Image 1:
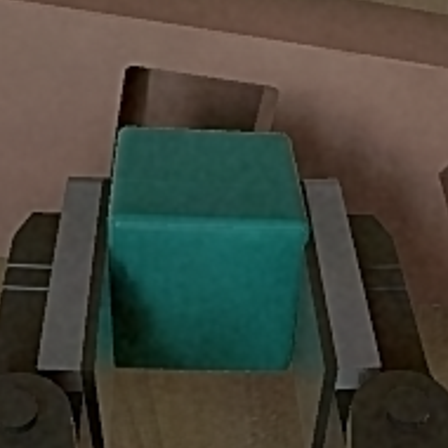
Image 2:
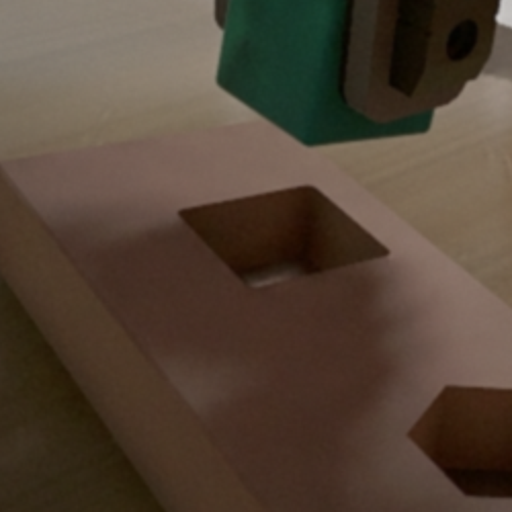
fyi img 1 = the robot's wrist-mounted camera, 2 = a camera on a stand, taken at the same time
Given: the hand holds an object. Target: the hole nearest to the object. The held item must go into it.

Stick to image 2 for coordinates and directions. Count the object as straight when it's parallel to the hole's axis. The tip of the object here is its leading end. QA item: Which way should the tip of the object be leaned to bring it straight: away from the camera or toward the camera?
The tip should be leaned 4° away from the camera.
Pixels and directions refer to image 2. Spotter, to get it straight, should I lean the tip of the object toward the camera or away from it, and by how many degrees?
Away from the camera, 4°
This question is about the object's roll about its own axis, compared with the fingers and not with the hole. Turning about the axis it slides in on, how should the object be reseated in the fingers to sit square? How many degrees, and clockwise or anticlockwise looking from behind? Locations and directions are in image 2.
2 degrees anticlockwise
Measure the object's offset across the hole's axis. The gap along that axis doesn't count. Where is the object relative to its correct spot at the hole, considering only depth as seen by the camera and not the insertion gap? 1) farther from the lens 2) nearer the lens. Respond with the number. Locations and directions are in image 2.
1
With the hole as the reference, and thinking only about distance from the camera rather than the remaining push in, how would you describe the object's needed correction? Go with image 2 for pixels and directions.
Closer to the camera
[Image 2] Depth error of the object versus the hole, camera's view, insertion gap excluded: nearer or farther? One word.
farther
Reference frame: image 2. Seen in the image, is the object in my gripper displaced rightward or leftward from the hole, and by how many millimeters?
Rightward, 5 mm
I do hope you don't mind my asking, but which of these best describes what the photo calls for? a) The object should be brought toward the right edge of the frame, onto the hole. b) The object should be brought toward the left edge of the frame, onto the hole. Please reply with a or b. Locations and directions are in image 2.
b
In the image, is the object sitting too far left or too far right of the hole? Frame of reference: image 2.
Right
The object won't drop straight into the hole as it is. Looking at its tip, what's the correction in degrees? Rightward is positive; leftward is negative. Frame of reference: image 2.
+6°
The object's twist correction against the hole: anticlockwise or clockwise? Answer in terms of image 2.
The twist correction is clockwise.
